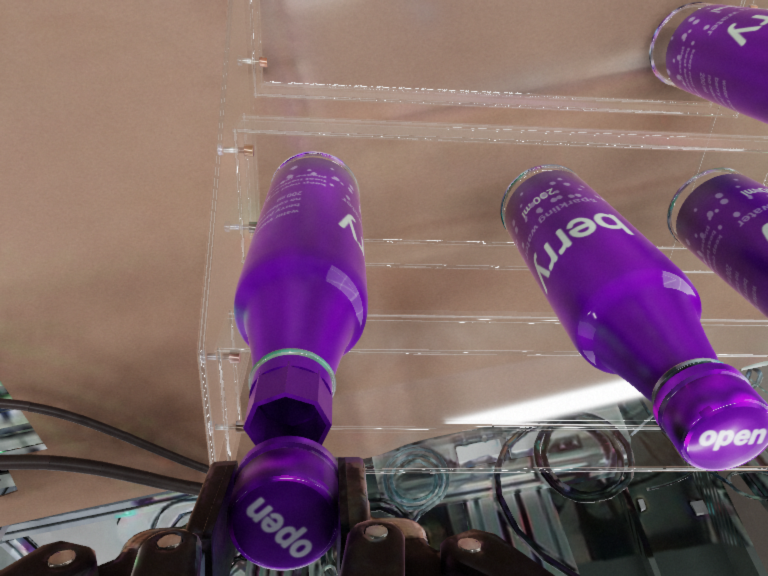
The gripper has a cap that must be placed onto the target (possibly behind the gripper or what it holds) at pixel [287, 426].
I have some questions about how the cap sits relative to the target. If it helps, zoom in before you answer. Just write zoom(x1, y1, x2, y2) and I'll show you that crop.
zoom(170, 326, 420, 576)
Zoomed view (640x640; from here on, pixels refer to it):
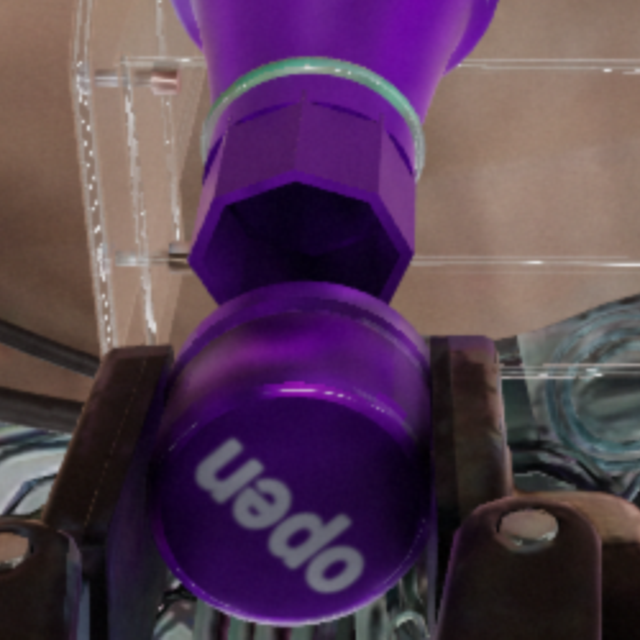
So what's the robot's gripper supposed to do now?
Swing the cap's back end 15 degrees to the far side, pivoting on its leading end. Move the cap 2.0 mm left and 12.1 mm to the near side. Then guide it straight on.
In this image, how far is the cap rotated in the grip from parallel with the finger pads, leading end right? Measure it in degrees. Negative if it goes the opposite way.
1
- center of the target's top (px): x=302, y=258
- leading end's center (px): x=304, y=405
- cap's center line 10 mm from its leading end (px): x=297, y=462
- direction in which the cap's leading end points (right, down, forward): [-0.08, -0.25, 0.96]
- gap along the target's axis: 9.1 mm
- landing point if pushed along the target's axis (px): x=311, y=341
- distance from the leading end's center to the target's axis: 12.3 mm
